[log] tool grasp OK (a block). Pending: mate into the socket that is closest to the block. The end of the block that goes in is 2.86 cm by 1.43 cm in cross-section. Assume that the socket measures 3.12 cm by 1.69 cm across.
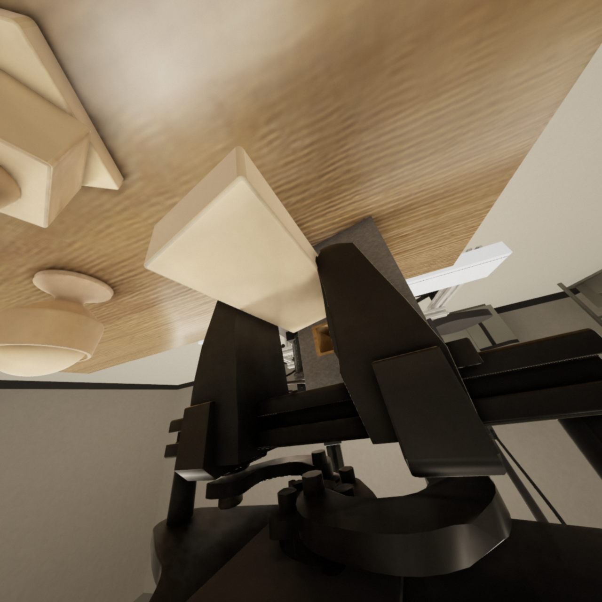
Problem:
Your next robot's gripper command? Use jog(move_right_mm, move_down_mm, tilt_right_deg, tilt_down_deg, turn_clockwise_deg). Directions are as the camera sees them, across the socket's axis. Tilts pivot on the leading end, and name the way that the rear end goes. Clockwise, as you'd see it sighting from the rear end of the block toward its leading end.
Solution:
jog(0.2, 4.0, 0, 0, 8)
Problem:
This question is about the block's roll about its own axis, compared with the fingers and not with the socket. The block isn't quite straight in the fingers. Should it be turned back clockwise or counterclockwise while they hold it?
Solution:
It should be turned back clockwise, 7 degrees.
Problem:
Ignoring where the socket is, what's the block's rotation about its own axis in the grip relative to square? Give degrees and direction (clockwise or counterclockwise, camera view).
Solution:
7° counterclockwise
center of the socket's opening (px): (340, 333)
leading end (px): (315, 308)
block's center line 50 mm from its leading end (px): (231, 239)
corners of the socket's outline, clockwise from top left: (315, 328), (360, 313), (370, 339), (320, 353)
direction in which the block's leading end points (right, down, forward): [0.48, 0.37, 0.80]
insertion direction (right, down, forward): [0.48, 0.37, 0.79]
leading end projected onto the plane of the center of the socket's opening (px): (339, 327)
